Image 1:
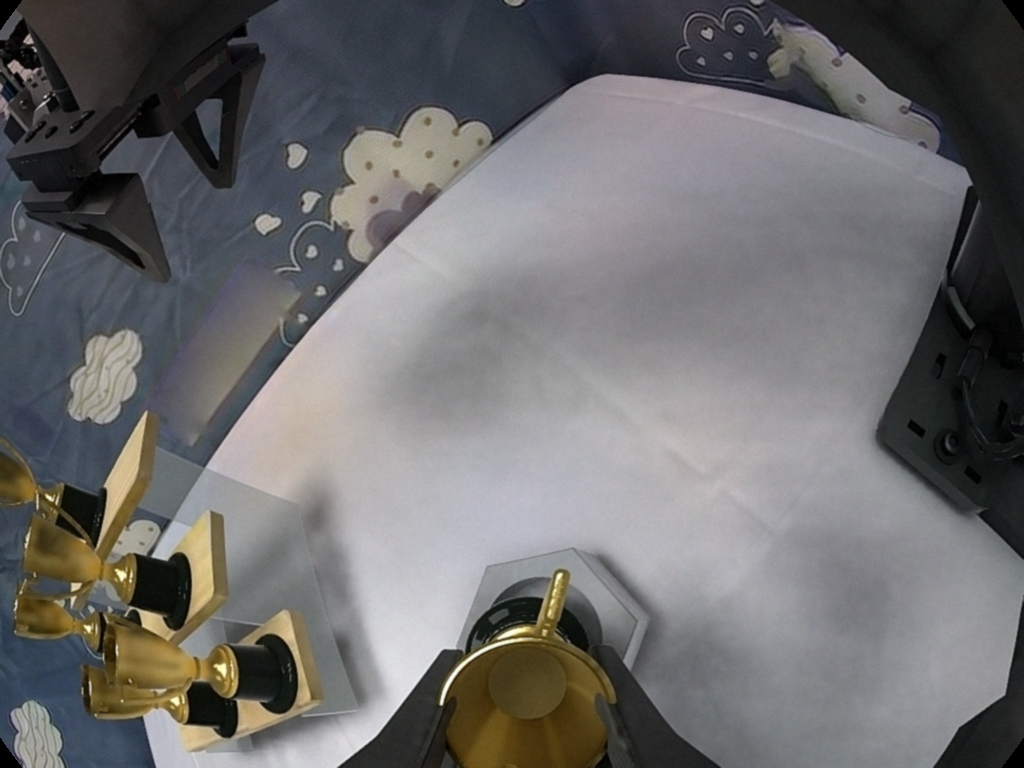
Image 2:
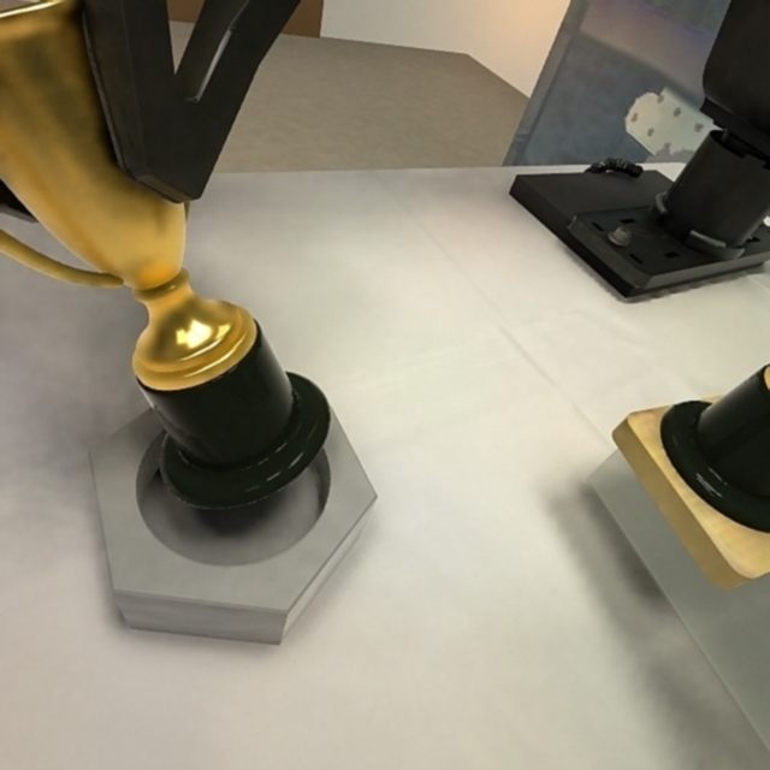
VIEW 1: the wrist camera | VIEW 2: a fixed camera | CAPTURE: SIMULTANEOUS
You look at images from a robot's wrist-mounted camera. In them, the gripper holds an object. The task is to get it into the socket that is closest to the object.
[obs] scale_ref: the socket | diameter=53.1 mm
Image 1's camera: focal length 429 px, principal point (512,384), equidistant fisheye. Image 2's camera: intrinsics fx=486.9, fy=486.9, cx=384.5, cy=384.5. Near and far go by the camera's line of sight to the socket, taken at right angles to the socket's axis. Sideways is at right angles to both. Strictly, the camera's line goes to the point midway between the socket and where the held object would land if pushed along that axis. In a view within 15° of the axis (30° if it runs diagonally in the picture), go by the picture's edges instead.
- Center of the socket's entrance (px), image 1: (539,638)
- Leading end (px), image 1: (527,655)
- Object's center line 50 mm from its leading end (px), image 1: (527,677)
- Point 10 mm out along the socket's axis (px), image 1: (528,640)
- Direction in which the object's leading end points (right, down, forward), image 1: [0.04, 0.49, 0.87]
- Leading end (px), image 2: (247,434)
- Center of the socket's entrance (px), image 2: (238,473)
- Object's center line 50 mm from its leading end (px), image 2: (158,279)
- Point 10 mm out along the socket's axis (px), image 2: (239,455)
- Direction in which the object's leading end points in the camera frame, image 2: [0.18, 0.72, 0.67]
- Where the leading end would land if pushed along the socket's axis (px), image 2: (246,456)
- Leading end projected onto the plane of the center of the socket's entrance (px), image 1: (539,652)
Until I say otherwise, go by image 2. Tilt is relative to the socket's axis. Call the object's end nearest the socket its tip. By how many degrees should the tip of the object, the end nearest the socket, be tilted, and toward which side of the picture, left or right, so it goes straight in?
23° to the left
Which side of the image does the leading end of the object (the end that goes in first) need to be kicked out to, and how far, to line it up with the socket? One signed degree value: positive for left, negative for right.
23°
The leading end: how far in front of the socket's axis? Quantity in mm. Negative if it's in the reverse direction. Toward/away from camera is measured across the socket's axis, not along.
-5.9
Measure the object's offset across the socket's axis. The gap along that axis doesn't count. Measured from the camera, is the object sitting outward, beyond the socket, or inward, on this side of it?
Outward
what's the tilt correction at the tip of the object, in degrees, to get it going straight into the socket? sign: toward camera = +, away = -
-10°
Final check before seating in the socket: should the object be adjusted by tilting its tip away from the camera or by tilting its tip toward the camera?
It should be adjusted by tilting its tip 10° away from the camera.
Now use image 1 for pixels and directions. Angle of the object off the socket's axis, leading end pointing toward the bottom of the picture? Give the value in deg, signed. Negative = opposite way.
-6
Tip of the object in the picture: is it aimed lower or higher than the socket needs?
higher
